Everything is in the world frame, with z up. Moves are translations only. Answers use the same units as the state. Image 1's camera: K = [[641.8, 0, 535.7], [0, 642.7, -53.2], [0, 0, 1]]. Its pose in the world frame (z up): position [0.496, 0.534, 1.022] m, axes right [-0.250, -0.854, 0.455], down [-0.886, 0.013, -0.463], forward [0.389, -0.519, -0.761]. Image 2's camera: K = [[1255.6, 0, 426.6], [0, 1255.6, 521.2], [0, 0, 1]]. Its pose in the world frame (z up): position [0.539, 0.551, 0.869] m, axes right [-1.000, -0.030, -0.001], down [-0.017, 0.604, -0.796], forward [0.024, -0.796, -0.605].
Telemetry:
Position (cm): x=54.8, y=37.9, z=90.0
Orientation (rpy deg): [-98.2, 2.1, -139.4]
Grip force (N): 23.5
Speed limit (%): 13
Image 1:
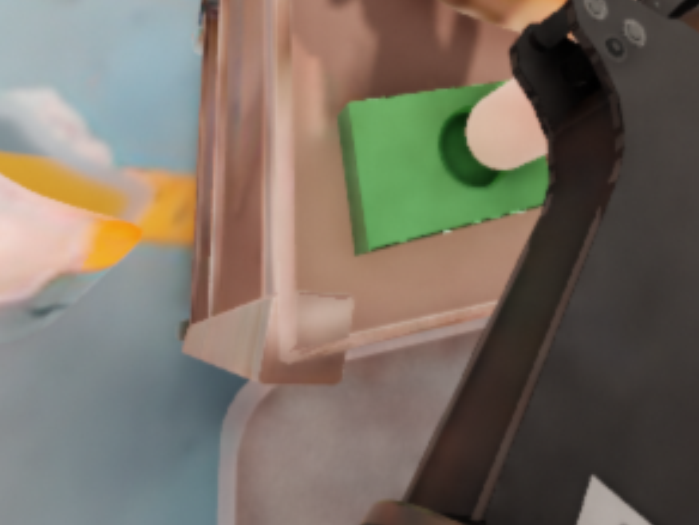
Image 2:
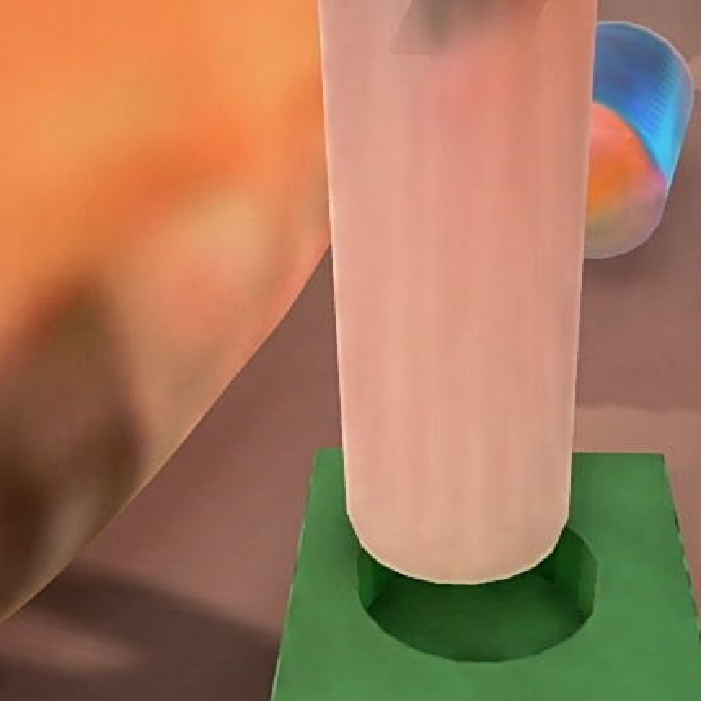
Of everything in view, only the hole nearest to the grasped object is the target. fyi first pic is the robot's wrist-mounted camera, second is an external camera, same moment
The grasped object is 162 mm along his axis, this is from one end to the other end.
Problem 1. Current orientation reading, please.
[-98.2, 2.1, -139.4]
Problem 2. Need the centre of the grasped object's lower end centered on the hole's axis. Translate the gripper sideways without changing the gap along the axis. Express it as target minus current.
x=-0.3, y=1.0, z=0.0
